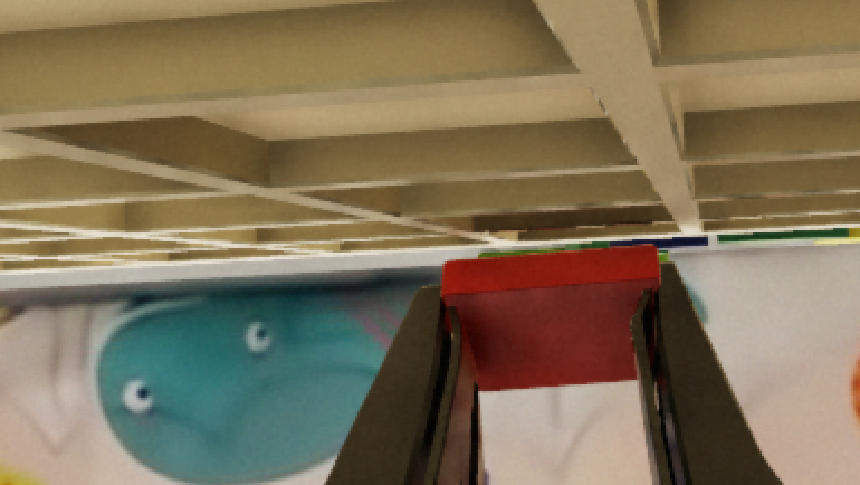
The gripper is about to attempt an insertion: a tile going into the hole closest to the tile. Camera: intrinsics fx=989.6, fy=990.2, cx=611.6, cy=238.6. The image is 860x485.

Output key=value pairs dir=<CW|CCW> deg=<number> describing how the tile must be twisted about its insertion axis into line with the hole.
dir=CCW deg=4.1

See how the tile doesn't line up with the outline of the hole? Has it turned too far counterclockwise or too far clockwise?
clockwise

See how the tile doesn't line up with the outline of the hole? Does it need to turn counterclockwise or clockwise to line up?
counterclockwise

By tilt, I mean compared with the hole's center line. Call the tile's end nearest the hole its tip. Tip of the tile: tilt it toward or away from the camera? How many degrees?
Toward, 32.2°

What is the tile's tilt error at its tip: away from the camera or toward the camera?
The tip is off by 32.2° away from the camera.

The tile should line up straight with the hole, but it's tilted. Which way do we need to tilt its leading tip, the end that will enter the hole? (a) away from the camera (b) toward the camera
b
